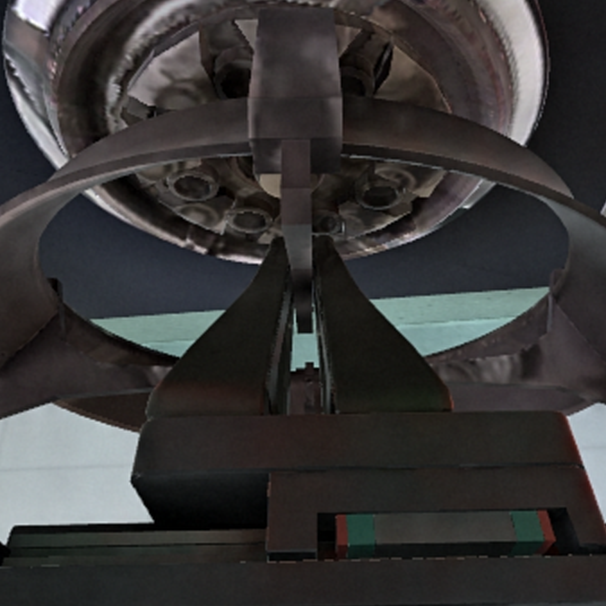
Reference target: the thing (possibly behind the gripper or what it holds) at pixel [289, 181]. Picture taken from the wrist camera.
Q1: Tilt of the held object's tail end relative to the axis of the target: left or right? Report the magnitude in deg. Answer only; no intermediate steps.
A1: 1 deg right

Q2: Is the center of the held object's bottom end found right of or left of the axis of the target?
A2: Right

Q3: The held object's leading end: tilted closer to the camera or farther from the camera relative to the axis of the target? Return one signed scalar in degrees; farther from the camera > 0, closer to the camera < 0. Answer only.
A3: +1

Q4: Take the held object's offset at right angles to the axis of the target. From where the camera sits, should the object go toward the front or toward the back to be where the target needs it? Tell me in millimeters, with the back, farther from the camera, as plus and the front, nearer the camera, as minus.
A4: -2.5 mm

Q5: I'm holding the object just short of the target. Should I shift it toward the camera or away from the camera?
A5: I should shift it toward the camera.

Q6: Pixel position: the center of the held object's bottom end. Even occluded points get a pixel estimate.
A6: [306, 272]

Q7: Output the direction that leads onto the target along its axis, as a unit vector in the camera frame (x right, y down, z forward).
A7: [-0.01, -0.89, 0.45]

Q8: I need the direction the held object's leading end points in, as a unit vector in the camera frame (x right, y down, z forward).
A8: [-0.02, -0.89, 0.46]

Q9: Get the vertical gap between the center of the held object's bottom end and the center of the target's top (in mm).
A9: 44.6

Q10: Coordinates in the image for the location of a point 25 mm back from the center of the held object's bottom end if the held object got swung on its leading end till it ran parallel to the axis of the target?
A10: [306, 327]

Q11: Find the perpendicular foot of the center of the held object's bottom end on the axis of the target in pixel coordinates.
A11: [287, 269]
